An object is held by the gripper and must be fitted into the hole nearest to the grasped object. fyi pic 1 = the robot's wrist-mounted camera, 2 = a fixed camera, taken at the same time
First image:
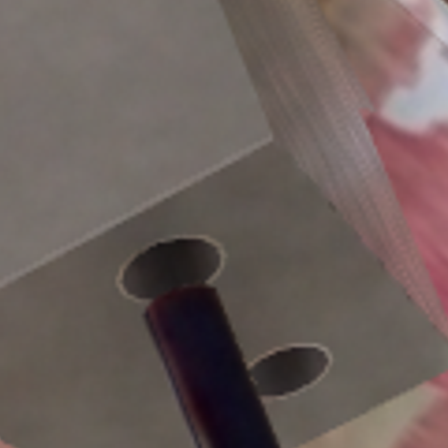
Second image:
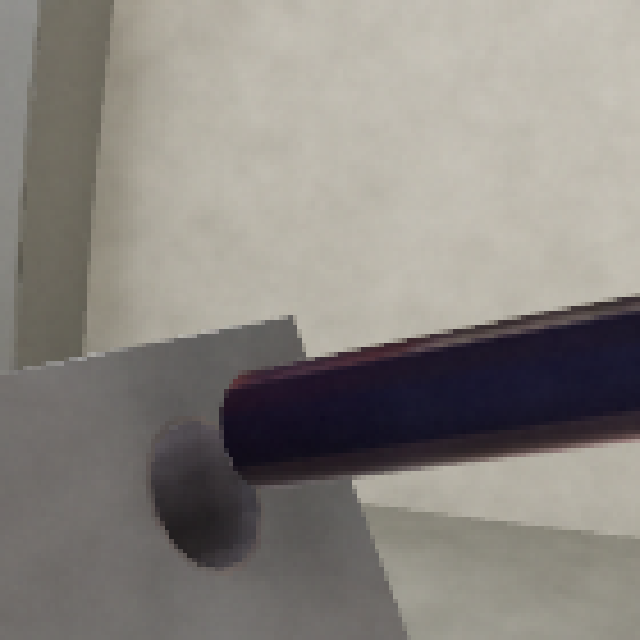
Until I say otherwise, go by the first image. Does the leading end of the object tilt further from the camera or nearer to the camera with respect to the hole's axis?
nearer

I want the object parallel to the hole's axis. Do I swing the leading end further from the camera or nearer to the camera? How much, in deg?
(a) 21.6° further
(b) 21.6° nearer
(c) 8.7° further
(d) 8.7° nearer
c

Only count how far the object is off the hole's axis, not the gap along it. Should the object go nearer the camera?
No

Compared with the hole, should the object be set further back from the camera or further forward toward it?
Further back
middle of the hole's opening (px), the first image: (171, 269)
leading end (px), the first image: (178, 301)
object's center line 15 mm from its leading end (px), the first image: (230, 428)
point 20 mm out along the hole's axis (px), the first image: (229, 426)
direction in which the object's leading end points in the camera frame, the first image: [-0.38, -0.90, 0.18]
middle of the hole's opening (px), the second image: (207, 494)
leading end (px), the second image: (255, 430)
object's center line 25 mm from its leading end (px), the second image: (586, 375)
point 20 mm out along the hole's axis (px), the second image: (433, 415)
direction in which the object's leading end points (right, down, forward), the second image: [-0.86, 0.11, 0.50]
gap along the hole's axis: 5.8 mm
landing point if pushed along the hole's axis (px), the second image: (196, 452)
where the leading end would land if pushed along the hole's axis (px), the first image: (162, 255)
